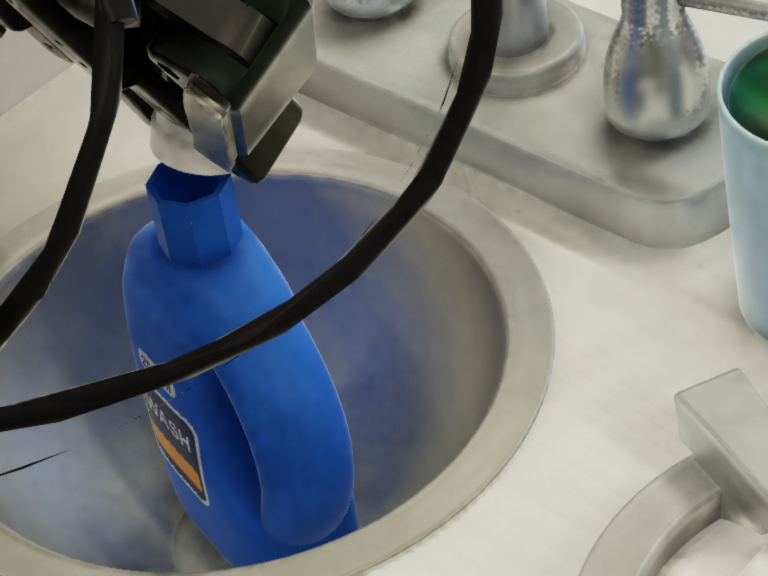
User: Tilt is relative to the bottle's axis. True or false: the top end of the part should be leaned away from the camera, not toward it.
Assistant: False

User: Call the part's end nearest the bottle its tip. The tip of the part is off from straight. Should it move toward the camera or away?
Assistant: away

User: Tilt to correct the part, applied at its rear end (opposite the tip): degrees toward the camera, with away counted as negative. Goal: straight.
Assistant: 5°

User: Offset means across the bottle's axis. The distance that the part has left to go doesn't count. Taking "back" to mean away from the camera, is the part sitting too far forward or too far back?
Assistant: too far back

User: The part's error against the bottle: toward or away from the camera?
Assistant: Away

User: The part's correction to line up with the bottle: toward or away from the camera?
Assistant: Toward

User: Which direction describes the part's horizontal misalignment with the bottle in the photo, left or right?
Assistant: Right

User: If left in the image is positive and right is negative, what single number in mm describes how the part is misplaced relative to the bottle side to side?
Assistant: -5.2 mm

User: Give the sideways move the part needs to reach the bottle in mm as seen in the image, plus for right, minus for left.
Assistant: -5.2 mm

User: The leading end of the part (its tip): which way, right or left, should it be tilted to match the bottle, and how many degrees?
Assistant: Right, 15°

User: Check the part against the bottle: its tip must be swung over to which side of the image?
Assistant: Right

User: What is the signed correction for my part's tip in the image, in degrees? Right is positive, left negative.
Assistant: 15°
